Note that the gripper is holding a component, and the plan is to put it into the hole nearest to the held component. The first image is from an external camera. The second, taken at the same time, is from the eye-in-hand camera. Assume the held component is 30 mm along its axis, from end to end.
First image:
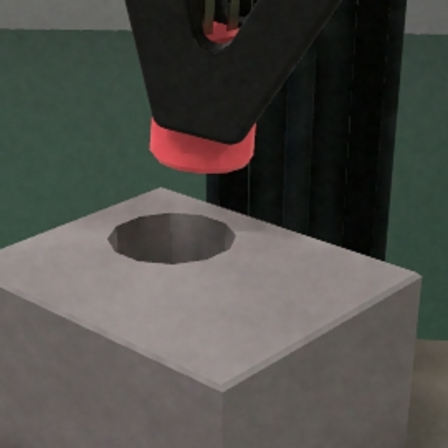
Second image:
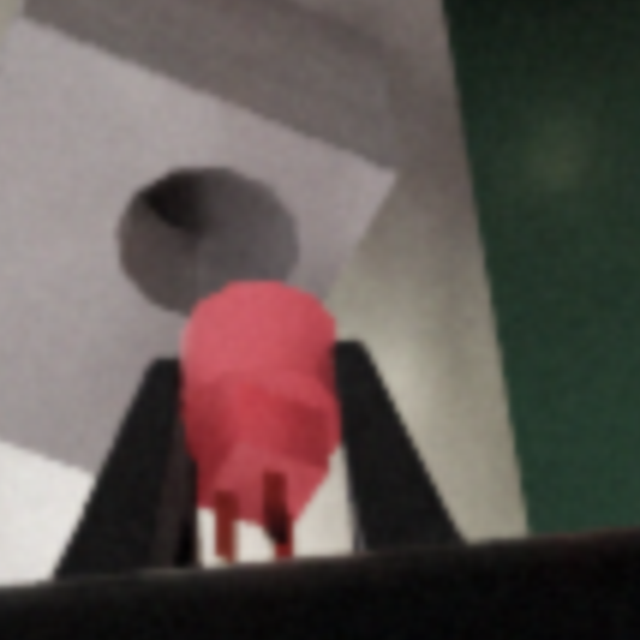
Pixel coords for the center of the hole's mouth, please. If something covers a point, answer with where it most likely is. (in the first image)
(171, 237)

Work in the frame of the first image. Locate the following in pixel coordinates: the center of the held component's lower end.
(201, 157)

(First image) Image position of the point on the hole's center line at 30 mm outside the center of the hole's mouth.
(168, 63)

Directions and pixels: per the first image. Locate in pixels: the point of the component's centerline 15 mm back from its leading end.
(207, 69)

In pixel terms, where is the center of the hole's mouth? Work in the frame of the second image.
(207, 245)

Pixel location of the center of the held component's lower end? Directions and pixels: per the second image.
(260, 336)

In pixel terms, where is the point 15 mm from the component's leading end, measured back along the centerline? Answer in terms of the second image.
(262, 438)

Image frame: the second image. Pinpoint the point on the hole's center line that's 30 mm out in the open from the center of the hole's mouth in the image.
(192, 422)

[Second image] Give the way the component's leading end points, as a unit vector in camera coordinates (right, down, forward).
[-0.01, -0.46, 0.89]

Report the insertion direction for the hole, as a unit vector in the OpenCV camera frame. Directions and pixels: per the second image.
[0.02, -0.40, 0.92]

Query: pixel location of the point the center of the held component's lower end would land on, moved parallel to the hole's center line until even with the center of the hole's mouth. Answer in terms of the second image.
(262, 269)

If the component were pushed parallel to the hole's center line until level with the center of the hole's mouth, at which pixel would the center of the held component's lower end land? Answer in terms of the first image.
(201, 225)

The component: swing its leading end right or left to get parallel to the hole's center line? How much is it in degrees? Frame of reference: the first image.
4° right

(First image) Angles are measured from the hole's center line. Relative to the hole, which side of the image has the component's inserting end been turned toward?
Left

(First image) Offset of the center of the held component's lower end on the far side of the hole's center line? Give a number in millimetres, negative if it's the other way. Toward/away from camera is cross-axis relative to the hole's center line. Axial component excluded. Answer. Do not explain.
+5.1

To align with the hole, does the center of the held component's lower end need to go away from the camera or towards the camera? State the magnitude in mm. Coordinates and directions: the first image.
5.1 mm towards
